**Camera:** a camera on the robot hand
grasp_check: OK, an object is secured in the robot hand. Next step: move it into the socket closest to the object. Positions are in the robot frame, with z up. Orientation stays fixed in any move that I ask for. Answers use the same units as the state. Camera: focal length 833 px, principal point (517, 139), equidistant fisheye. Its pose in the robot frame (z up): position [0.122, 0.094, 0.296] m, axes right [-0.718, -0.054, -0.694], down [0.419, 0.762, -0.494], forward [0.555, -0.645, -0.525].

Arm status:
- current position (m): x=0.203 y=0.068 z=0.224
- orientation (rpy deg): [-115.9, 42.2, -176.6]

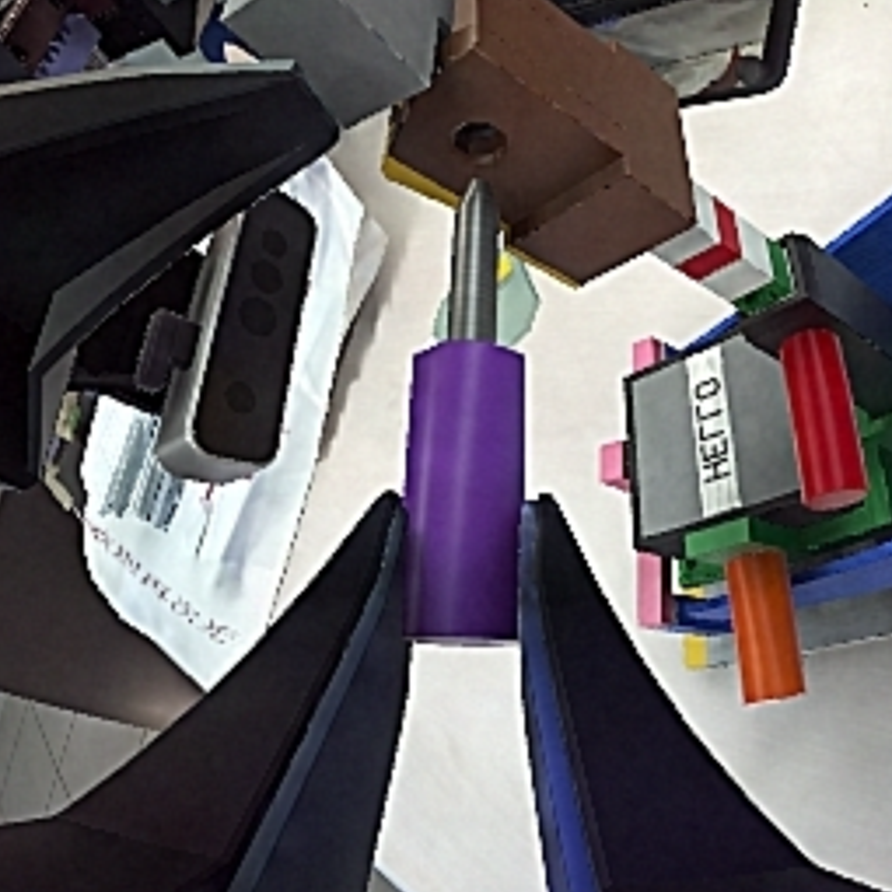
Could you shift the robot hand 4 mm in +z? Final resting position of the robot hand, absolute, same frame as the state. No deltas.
x=0.203 y=0.068 z=0.228
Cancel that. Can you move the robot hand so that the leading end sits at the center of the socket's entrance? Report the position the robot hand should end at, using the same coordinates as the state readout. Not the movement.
x=0.199 y=0.065 z=0.229
